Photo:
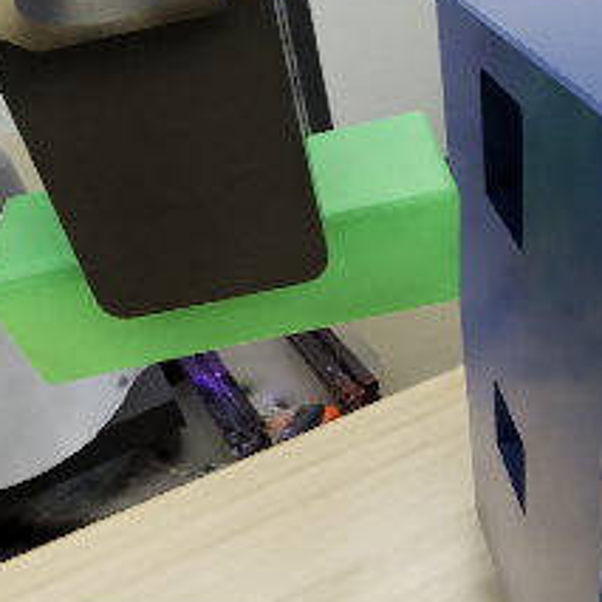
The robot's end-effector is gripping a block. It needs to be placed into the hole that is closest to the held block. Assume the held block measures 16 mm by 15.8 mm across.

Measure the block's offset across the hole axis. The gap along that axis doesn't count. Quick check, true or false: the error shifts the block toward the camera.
True
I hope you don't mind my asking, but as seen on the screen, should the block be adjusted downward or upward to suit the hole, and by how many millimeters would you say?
Upward, 4.1 mm
